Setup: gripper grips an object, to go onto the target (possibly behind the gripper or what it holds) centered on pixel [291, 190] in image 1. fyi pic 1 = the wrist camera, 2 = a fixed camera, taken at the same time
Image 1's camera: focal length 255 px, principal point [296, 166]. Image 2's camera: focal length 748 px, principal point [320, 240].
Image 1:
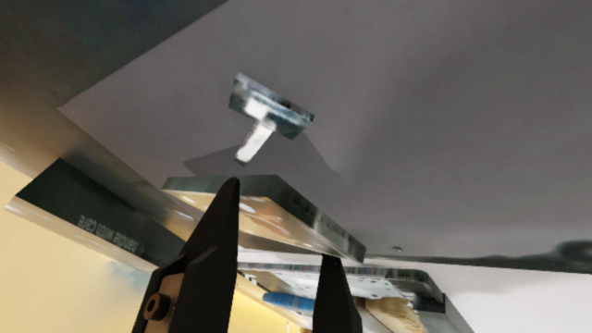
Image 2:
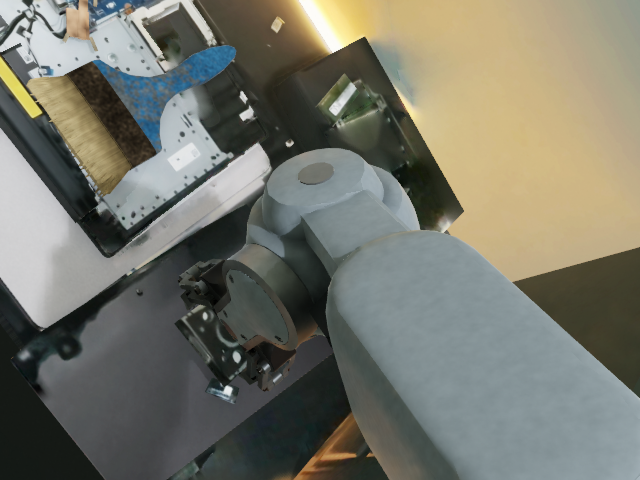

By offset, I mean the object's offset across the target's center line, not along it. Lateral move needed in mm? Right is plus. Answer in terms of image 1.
13.8 mm
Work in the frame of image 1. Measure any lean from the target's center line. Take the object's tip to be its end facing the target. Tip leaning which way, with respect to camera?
Toward the camera.
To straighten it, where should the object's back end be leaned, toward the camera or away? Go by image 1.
It should be leaned toward the camera.
